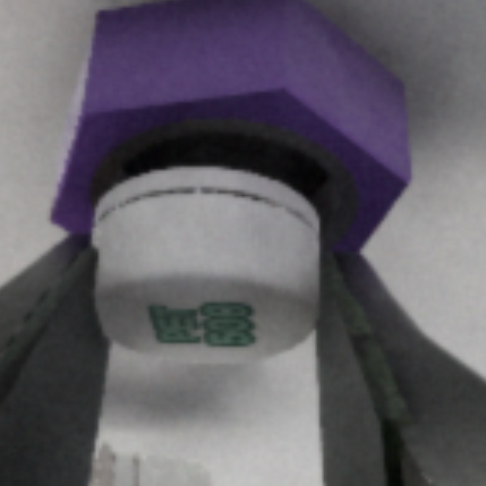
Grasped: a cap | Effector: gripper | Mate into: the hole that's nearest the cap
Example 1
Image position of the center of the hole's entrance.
(224, 204)

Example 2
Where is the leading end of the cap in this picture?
(207, 225)

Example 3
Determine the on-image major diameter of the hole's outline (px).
228 px

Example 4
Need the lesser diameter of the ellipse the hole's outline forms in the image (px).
132 px

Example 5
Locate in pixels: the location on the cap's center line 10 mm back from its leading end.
(203, 292)

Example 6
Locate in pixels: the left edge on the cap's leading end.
(95, 219)

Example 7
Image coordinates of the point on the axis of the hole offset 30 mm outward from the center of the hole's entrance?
(215, 404)

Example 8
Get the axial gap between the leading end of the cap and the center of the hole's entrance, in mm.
3.7 mm

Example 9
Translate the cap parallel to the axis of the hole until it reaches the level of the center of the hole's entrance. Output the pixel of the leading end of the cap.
(208, 202)

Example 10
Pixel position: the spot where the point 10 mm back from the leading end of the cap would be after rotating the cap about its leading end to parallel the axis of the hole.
(203, 288)

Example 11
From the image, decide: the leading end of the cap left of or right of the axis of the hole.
left

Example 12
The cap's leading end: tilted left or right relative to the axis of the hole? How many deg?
0°

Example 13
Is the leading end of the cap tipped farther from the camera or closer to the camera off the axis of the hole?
closer

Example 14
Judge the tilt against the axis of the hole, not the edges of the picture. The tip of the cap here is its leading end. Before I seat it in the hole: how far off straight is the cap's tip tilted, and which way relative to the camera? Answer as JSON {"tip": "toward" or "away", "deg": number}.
{"tip": "toward", "deg": 6}

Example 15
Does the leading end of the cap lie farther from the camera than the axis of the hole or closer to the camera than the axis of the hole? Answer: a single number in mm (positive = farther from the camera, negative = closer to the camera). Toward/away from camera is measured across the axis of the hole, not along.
-0.3
